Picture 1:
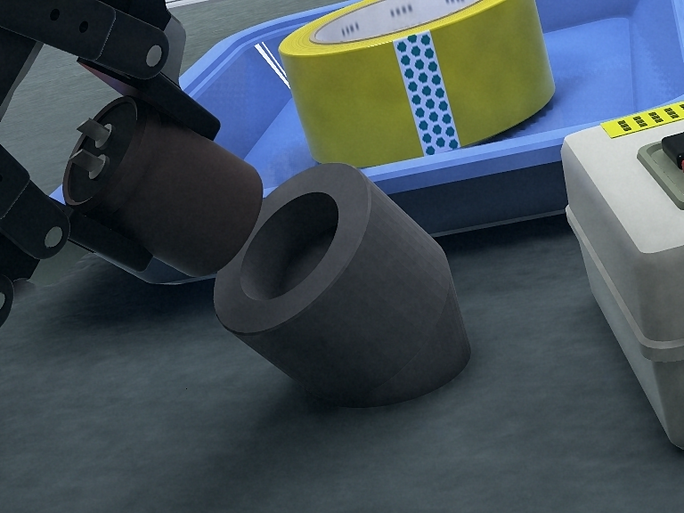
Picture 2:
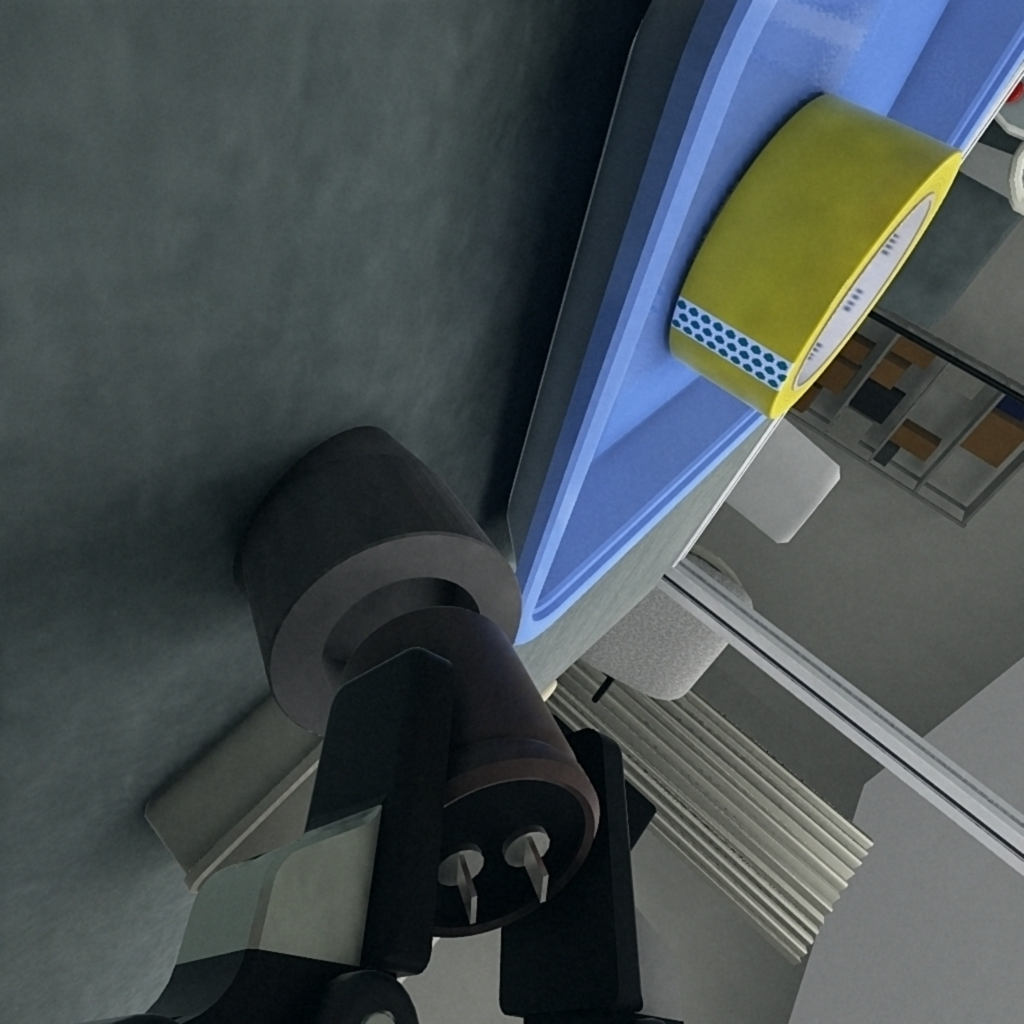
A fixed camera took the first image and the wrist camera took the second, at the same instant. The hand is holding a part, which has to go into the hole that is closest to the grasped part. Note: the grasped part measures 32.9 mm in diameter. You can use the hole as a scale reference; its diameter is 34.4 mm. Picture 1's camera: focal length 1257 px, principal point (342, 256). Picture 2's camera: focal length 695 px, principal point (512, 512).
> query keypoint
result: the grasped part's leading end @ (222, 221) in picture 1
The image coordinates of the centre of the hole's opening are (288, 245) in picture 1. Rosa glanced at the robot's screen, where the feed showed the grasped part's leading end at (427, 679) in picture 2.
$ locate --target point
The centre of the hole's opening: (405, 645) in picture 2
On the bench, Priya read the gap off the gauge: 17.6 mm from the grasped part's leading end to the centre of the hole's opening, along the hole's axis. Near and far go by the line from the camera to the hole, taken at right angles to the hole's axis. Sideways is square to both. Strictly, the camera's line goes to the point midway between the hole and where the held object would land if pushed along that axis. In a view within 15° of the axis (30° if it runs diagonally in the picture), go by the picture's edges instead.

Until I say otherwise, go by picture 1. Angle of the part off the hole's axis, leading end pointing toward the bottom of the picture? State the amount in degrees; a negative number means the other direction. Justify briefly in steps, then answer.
Leading end at (222, 221)
30 mm back along its center line: (129, 167)
If it were straight, that would be at (139, 153)
The difference has a component of 17.3 px toward the bottom of the picture
At about 4.06 px/mm, that's 17.3 / 4.06 = 4.3 mm
Its back end leans asin(4.3 / 30) = 8° that way, so its leading end points toward the top of the picture
=> -8

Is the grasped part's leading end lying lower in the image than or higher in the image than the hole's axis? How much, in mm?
6.3 mm lower

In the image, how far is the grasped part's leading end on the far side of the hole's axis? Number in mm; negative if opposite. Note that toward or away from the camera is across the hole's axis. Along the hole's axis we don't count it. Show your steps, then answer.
Picture 1: leading end at (222, 221), hole at (288, 245)
Picture 2: leading end at (427, 679), hole at (405, 645)
Let g be the gap along the axis, d the offset away from picture 1's camera, and s the offset downward in picture 1
s ≈ 6.3 mm
In picture 1 it looks 17.0 mm out along the axis: 0.85 g + 0.52 d - 0.01 s = 17.0
In picture 2 it looks 0.9 mm across the axis (right is positive): 0.92 d - 0.4 s = 0.9
Solving: g = 17.8 mm, d = 3.7 mm
=> 3.7
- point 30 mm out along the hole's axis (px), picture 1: (210, 179)
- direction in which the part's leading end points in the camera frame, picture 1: [0.71, 0.43, 0.56]
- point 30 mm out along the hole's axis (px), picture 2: (458, 754)
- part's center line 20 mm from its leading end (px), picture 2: (457, 758)
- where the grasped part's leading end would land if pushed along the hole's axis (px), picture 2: (398, 620)
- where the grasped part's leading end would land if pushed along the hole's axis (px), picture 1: (267, 258)

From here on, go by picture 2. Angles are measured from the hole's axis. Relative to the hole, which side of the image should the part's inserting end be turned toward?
Left

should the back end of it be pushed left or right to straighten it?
right
